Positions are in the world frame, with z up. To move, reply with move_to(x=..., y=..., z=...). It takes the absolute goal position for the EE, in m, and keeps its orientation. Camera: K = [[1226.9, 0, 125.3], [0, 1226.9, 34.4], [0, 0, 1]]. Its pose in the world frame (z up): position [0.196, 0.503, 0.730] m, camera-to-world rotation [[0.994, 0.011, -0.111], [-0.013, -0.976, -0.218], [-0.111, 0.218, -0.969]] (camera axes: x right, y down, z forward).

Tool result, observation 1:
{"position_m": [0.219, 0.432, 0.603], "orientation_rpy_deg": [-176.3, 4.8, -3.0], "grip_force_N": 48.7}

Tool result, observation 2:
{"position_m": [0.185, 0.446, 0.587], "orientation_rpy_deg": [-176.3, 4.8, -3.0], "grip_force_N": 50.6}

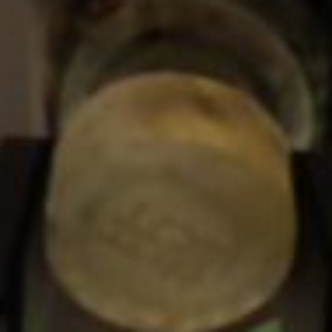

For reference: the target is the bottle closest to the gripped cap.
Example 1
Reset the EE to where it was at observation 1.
move_to(x=0.219, y=0.432, z=0.603)
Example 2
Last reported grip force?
50.6 N
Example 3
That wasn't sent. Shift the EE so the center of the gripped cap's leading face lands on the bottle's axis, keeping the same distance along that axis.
move_to(x=0.185, y=0.446, z=0.587)
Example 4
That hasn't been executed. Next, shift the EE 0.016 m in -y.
move_to(x=0.185, y=0.430, z=0.587)
